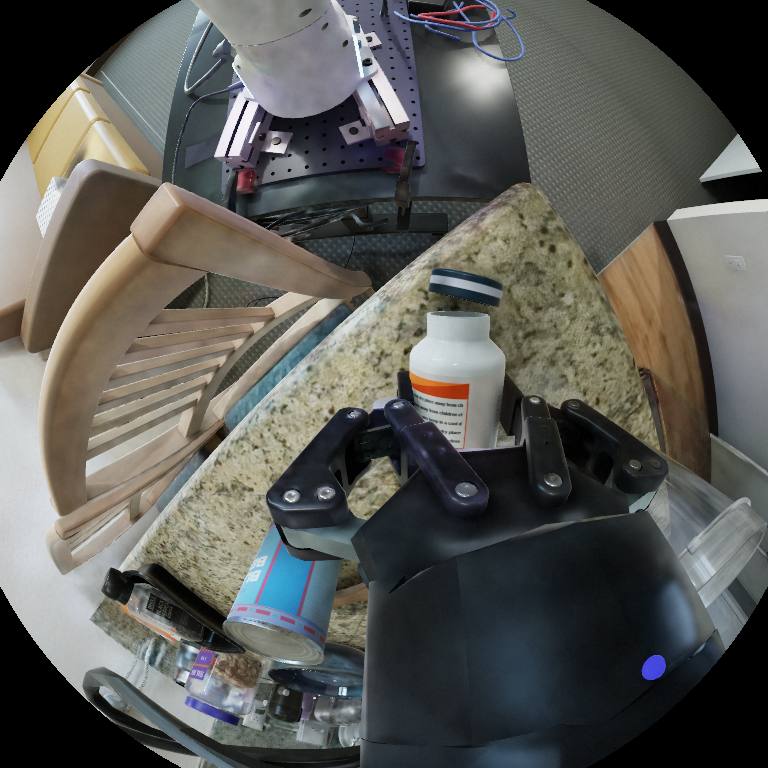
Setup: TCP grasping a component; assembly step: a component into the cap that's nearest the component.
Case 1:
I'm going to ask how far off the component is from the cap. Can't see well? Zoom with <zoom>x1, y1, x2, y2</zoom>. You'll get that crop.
<zoom>340, 190, 590, 440</zoom>
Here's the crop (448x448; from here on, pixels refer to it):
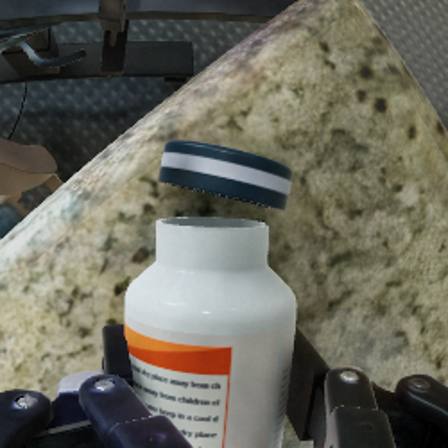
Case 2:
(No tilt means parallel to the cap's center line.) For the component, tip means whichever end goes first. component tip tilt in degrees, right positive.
-11
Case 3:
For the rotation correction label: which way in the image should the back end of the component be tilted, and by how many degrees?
Left, 11°
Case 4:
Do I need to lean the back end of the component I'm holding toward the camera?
Yes.
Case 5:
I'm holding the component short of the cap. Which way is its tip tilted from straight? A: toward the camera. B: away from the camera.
A
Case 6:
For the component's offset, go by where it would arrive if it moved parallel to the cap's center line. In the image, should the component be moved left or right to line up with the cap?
Right
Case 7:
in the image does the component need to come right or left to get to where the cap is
right
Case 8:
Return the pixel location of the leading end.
(212,222)
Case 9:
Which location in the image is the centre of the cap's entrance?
(221,195)
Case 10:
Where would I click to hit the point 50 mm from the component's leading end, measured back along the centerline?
(206,388)
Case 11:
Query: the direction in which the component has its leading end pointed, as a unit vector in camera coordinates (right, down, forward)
[-0.03, -0.95, -0.32]
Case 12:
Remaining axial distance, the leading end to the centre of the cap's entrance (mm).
8.0 mm
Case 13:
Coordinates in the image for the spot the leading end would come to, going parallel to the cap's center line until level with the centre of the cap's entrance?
(218,194)
